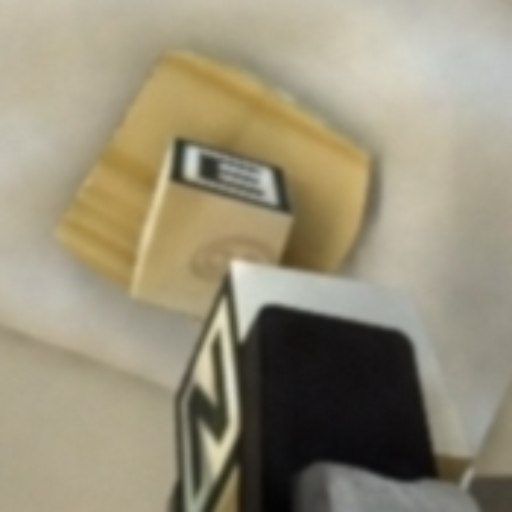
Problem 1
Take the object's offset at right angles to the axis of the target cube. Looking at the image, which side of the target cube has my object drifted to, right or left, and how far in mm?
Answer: Right, 13.1 mm

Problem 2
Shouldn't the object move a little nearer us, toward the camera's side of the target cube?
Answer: No

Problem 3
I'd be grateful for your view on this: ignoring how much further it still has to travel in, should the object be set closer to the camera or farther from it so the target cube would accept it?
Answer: farther

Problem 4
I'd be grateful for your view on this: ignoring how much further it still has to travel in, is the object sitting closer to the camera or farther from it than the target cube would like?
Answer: closer

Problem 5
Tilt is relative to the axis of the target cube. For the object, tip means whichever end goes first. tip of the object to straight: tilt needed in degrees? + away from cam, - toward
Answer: +16°
